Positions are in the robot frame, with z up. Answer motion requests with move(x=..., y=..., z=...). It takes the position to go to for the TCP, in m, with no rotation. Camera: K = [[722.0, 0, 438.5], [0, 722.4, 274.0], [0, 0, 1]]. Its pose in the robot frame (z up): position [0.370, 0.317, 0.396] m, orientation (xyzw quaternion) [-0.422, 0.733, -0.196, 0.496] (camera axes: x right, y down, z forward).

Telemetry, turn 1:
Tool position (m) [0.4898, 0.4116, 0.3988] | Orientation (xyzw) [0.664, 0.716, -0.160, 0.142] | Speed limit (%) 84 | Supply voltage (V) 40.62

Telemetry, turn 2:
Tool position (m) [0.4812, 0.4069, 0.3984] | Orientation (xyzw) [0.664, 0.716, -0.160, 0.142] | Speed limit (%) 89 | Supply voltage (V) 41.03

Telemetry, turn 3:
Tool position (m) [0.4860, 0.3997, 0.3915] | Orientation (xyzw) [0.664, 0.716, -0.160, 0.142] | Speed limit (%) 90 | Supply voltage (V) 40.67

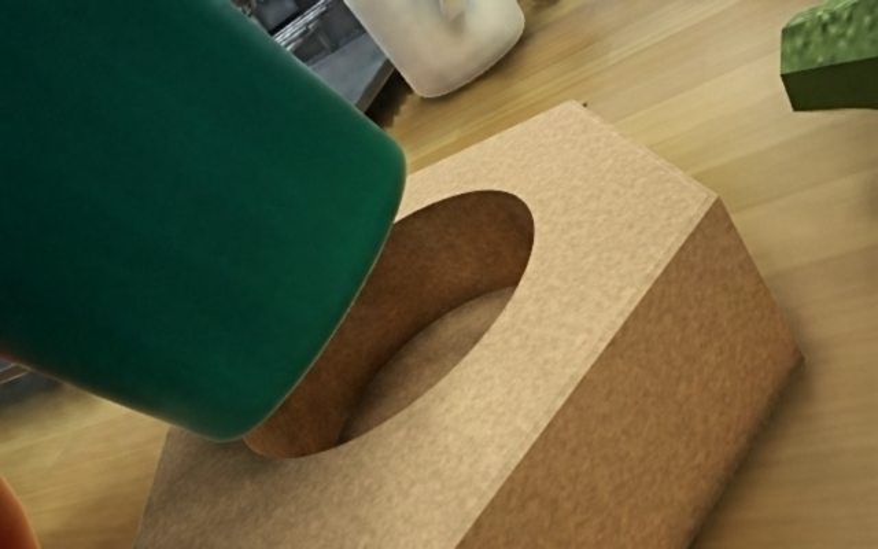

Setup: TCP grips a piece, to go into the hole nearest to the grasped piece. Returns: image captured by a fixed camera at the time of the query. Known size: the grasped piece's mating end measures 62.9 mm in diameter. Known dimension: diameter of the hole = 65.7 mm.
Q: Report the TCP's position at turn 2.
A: [0.4812, 0.4069, 0.3984]
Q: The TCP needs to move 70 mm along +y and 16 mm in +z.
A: move(x=0.4860, y=0.4697, z=0.4075)
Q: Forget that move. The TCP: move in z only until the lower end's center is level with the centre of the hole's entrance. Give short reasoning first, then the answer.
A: Now at [0.4860, 0.3997, 0.3915]
Move by [0.0000, 0.0000, -0.0105]
x: 0.4860 + 0.0000 = 0.4860
y: 0.3997 + 0.0000 = 0.3997
z: 0.3915 - 0.0105 = 0.3810
=> move(x=0.4860, y=0.3997, z=0.3810)
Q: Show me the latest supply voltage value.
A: 40.67 V
